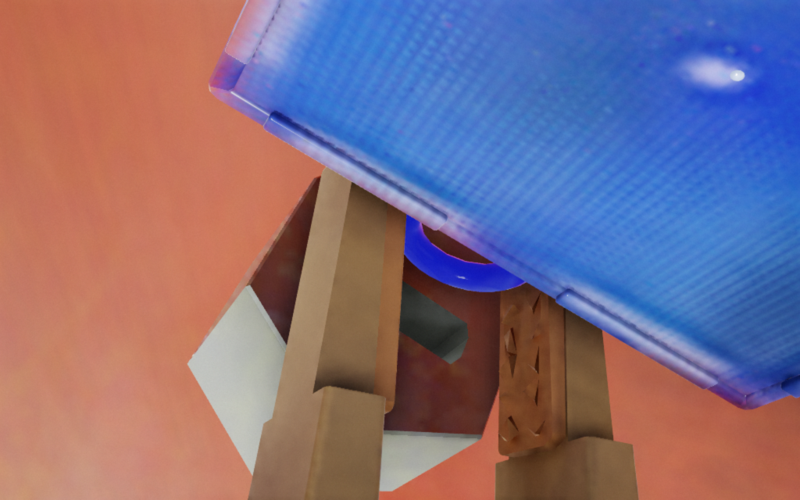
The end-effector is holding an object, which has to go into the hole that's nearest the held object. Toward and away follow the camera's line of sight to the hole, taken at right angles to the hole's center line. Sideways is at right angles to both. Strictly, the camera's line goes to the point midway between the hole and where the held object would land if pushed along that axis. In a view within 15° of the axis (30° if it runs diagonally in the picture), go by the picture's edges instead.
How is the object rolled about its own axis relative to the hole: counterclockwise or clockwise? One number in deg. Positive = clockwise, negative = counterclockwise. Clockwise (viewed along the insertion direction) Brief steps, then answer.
Across its leading end, its midline runs from (398, 251) to (461, 287)
Matched to the hole, that would run from (399, 249) to (460, 290)
So it's rolled about 5° counterclockwise
So: -5
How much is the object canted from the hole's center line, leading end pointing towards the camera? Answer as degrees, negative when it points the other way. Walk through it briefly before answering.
If it were straight, the object would be seen about 41° from end-on
It's seen about 38° from end-on
Its back end leans 41 - 38 = 3° closer to the camera, so its leading end points farther from the camera
So: -3
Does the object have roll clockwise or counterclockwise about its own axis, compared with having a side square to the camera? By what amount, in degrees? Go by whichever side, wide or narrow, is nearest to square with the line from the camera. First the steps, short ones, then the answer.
Across its leading end, its midline runs from (398, 251) to (461, 287)
Square to the camera, that would run from (405, 241) to (455, 297)
So it's rolled about 23° counterclockwise
So: 23° counterclockwise
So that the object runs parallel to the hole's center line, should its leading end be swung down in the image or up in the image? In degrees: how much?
1° down
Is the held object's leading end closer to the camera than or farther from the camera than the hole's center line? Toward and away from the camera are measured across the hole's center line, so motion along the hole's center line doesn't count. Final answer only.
Closer
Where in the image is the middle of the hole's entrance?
(397, 302)
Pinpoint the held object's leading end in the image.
(430, 269)
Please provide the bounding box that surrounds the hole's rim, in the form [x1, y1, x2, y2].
[322, 242, 467, 363]
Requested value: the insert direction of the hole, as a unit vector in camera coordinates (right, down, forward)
[-0.46, 0.46, 0.76]
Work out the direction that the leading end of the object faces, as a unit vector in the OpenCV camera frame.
[-0.44, 0.42, 0.79]
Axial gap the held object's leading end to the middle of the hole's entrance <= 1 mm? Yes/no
No
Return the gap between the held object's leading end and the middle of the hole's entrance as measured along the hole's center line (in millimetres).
13.0
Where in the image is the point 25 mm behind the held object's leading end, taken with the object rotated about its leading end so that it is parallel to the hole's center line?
(530, 177)
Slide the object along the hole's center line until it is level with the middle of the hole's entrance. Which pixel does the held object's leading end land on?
(389, 307)
